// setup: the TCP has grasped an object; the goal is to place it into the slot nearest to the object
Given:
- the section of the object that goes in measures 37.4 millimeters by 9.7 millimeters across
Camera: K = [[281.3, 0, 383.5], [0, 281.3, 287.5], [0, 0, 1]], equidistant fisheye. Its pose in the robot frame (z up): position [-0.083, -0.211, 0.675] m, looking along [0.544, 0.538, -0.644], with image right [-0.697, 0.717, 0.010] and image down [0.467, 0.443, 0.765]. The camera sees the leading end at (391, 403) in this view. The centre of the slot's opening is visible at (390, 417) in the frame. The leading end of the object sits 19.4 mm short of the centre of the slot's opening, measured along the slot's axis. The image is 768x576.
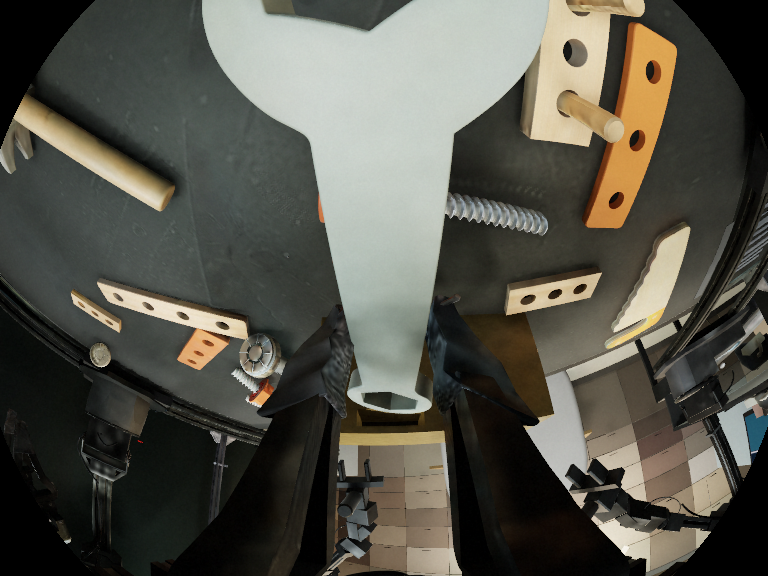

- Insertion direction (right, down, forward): [0.01, 0.64, 0.76]
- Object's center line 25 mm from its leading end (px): (390, 387)

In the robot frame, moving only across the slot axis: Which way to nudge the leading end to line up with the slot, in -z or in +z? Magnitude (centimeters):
+z, 0.24 cm

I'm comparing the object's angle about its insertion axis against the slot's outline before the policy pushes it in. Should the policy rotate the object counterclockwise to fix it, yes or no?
Yes.

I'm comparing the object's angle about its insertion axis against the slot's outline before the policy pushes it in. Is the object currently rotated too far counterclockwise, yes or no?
No.
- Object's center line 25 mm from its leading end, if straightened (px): (391, 387)

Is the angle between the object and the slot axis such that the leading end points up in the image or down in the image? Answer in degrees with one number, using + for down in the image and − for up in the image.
+0.3

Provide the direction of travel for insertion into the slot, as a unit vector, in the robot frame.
[0.71, 0.70, 0.00]

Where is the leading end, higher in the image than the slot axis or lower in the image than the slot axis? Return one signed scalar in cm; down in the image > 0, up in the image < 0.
-0.24

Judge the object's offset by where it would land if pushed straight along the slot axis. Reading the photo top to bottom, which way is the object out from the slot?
Toward the top

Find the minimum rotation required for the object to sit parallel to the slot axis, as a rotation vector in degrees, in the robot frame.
[0, 0, -1]
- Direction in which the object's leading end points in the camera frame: [0.03, 0.65, 0.76]

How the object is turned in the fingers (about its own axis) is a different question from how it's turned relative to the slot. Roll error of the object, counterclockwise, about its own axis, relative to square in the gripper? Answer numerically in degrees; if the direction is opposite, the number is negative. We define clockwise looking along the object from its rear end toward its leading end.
-8.5

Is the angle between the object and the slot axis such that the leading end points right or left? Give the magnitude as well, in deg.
Right, 1.3°
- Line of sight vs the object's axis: 16.8°
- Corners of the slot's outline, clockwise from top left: (356, 408), (423, 407), (424, 424), (356, 426)
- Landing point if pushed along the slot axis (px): (390, 413)
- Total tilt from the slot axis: 1.3°
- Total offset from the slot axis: 0.24 cm
